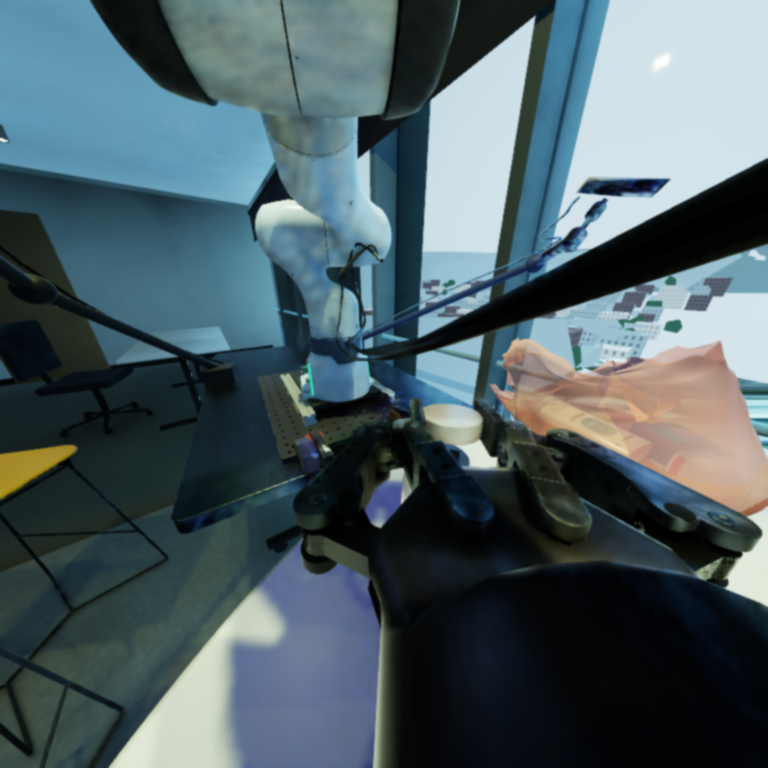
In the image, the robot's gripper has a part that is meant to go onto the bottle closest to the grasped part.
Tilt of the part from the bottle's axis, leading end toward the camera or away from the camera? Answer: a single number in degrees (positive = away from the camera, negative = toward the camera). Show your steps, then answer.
Leading end at (449, 430)
10 mm back along its center line: (450, 416)
If it were straight, that would be at (451, 417)
The difference has a component of 1.0 px away from the camera
At about 0.75 px/mm, that's 1.0 / 0.75 = 1.3 mm
Its top leans asin(1.3 / 10) = 7° that way, so its leading end points toward the camera
Answer: -7
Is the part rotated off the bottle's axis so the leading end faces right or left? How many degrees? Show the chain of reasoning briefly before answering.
Leading end at (449, 430)
10 mm back along its center line: (450, 416)
If it were straight, that would be at (451, 417)
The difference has a component of 0.8 px left
At about 1.6 px/mm, that's 0.8 / 1.6 = 0.5 mm
Its top leans asin(0.5 / 10) = 3° that way, so its leading end points right
Answer: Right, 3°
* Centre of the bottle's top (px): (443, 457)
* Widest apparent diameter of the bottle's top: 52 px
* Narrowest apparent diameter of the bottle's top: 31 px
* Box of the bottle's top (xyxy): [419, 442, 469, 475]
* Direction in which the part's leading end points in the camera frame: [0.00, 0.97, 0.25]
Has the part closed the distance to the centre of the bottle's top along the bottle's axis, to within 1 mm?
No
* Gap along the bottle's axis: 22.4 mm
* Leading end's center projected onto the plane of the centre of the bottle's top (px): (445, 457)
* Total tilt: 8°
